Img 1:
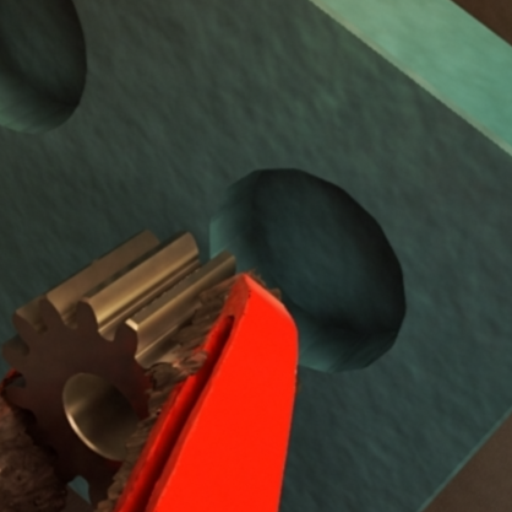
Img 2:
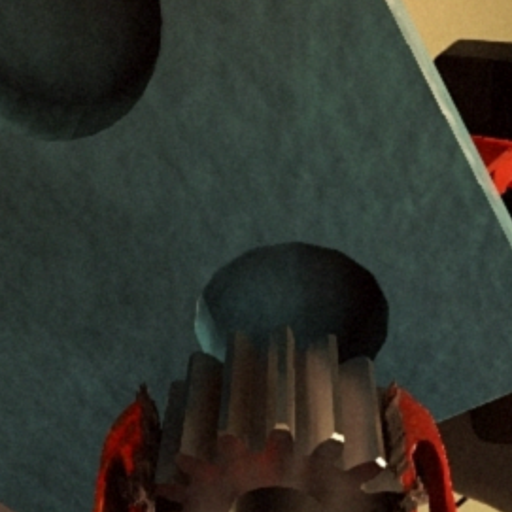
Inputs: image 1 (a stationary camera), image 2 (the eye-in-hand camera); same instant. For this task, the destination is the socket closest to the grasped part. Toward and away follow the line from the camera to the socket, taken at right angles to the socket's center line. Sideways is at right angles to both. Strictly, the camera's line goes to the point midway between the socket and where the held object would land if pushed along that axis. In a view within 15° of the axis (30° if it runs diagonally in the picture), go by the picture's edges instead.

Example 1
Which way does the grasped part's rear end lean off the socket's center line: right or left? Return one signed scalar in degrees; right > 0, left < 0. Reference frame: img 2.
0

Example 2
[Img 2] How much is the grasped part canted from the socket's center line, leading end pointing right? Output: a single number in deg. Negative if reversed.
0

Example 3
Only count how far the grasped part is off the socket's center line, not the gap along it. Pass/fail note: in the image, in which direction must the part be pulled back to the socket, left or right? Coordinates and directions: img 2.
Right

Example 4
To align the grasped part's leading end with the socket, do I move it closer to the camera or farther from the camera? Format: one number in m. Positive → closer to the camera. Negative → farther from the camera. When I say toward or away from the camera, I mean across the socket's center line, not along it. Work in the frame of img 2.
-0.0027

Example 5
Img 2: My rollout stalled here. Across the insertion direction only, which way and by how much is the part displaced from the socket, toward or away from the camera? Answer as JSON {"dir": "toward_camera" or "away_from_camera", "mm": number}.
{"dir": "toward_camera", "mm": 2.7}

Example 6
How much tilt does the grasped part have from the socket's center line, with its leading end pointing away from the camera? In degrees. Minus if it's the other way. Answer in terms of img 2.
2

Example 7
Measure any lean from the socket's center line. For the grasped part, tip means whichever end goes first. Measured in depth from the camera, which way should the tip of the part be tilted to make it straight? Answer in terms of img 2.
Toward the camera

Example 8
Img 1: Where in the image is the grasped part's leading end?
(197, 342)

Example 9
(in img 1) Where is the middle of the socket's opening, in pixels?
(303, 274)

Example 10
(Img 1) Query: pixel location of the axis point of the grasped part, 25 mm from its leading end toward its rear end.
(103, 416)

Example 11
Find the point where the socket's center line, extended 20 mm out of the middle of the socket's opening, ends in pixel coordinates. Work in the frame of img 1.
(245, 325)

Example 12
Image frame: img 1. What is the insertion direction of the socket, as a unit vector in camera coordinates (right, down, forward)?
[0.51, -0.49, 0.71]

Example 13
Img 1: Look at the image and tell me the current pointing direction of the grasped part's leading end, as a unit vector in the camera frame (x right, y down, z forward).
[0.52, -0.46, 0.72]

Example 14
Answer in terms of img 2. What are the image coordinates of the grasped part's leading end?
(277, 413)

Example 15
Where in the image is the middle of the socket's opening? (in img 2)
(291, 327)

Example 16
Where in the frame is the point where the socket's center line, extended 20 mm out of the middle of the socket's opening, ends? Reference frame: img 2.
(291, 388)

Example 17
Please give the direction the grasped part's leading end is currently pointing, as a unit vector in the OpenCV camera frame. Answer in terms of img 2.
[0.04, -0.71, 0.71]

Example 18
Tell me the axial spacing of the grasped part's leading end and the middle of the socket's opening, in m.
0.0298 m

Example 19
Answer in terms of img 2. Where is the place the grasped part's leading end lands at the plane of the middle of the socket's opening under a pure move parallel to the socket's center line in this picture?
(279, 317)

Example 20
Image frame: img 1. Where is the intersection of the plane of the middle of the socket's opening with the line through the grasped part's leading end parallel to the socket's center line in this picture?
(287, 264)

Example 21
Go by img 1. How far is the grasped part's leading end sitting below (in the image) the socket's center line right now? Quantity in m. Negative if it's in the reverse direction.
-0.0034

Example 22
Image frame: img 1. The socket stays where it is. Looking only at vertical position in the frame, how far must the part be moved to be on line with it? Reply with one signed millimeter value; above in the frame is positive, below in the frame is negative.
-3.4 mm
